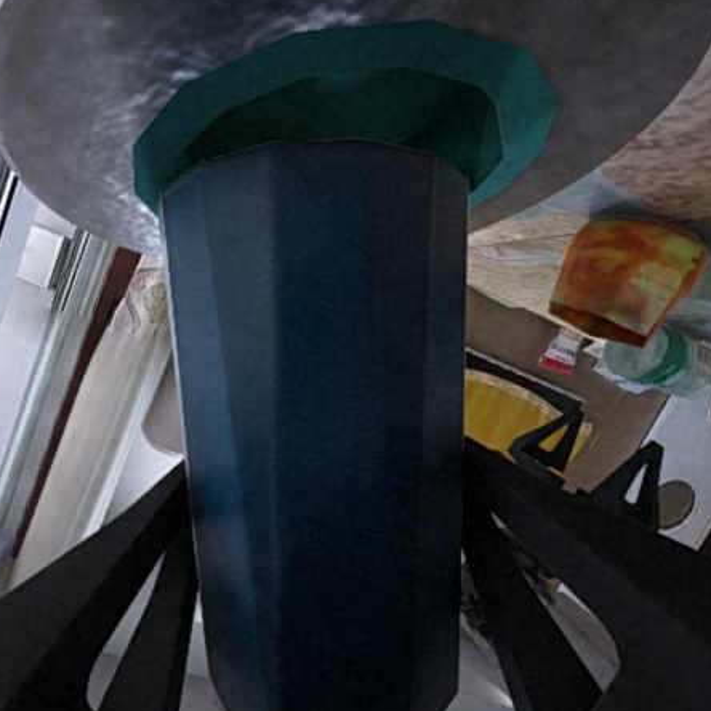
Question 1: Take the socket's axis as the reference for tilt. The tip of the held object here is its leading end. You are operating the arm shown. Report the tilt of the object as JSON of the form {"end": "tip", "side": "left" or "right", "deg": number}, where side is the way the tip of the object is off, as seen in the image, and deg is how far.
{"end": "tip", "side": "right", "deg": 4}

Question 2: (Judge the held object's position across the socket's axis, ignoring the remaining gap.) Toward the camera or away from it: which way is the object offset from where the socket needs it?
Away

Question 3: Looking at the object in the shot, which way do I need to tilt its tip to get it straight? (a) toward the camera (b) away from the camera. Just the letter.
b

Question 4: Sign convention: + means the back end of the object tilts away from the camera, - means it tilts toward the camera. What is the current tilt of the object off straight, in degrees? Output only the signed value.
+3

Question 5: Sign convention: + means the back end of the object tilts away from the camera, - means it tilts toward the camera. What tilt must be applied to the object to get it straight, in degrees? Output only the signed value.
-3

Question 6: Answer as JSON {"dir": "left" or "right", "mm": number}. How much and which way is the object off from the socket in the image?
{"dir": "left", "mm": 6.9}

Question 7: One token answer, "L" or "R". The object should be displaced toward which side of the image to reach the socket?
R
